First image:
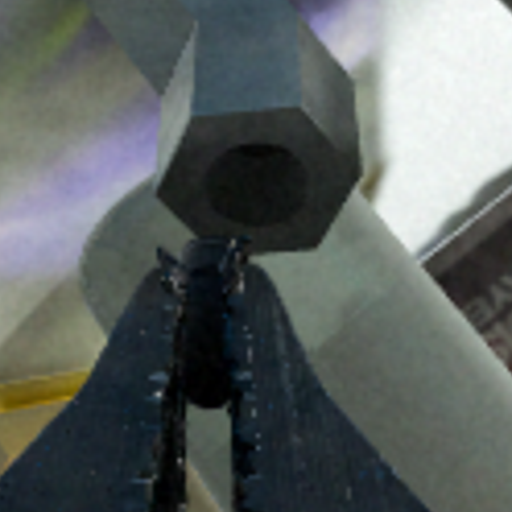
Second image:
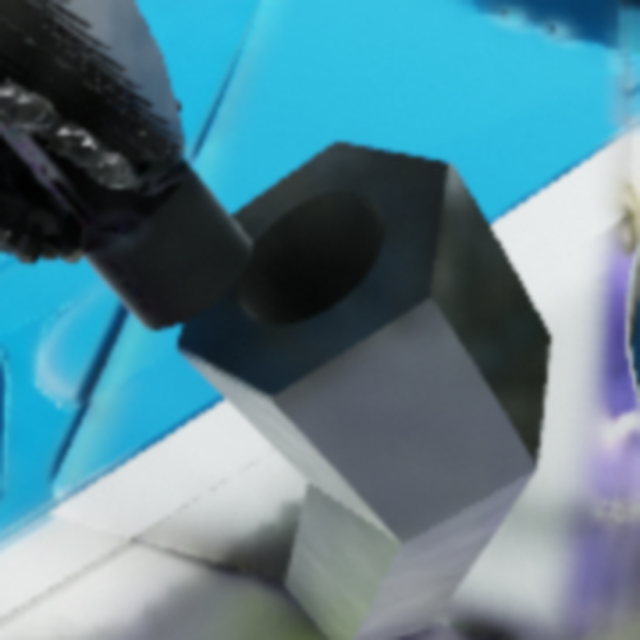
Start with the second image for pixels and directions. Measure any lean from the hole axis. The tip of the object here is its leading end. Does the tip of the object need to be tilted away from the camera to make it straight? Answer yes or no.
yes
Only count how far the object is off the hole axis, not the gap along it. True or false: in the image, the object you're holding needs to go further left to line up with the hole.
False
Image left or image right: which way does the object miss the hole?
Image left
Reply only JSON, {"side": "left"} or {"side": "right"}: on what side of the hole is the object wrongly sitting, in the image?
{"side": "left"}
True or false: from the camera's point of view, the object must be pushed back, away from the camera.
True
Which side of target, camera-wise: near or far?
Near.
